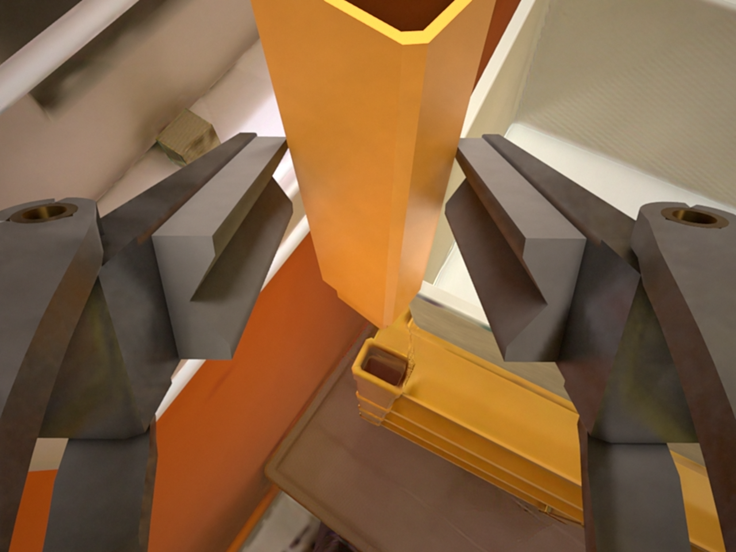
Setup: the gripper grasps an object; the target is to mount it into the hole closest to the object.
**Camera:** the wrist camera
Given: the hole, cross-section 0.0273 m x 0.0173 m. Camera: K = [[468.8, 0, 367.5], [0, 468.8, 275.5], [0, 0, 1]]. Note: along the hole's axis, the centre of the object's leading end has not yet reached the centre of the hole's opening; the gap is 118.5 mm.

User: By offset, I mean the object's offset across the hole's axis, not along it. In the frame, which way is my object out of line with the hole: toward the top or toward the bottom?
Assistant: top
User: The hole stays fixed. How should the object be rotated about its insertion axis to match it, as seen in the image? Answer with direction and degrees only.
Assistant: counterclockwise 12 degrees
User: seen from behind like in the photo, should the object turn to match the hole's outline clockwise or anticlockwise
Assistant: anticlockwise
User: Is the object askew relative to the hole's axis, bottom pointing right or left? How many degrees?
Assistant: 1° right
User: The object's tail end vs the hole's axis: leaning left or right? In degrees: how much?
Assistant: 1° left
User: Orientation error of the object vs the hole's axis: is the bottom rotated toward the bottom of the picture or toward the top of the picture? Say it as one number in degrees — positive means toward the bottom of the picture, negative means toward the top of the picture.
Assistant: 3
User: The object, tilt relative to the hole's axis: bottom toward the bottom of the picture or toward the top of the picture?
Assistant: Down
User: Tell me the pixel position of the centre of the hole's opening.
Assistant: [383, 366]
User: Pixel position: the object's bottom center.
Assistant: [370, 298]
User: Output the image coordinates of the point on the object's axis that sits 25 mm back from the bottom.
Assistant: [370, 275]
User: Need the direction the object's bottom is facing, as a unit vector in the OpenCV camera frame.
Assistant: [0.01, 0.39, 0.92]
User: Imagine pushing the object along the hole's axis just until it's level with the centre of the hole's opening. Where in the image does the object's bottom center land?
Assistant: [367, 351]
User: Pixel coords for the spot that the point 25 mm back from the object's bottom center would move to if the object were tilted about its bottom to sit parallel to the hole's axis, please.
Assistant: [372, 278]
